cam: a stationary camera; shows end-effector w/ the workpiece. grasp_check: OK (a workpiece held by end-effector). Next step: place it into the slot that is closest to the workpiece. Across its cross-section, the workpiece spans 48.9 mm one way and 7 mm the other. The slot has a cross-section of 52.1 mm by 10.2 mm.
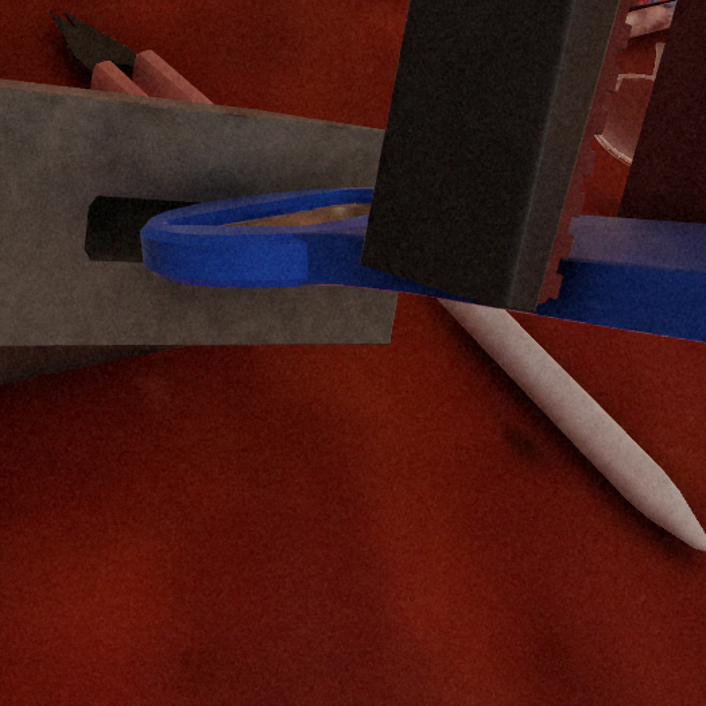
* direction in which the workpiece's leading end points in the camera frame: [-0.55, -0.16, 0.82]
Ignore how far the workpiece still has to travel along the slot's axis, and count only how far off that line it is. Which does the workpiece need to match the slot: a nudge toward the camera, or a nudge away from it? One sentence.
It needs a nudge away from the camera.
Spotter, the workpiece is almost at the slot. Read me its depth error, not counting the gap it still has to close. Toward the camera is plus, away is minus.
+3.7 mm
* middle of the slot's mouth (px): (227, 235)
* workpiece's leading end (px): (214, 221)
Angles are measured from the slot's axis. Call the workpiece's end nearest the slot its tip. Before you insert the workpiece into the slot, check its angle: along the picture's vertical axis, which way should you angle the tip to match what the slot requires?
Up
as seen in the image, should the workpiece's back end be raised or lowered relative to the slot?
it should be lowered.
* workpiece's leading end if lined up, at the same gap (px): (229, 236)
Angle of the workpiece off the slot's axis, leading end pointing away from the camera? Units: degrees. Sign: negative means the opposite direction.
0
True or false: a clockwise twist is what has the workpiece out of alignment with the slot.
False
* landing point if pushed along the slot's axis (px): (211, 220)
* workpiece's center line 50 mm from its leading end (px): (429, 246)
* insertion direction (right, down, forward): [-0.52, -0.26, 0.82]
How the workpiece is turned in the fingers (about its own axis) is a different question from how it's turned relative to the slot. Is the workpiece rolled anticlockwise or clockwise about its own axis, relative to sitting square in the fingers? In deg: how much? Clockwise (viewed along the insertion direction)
anticlockwise, 17°
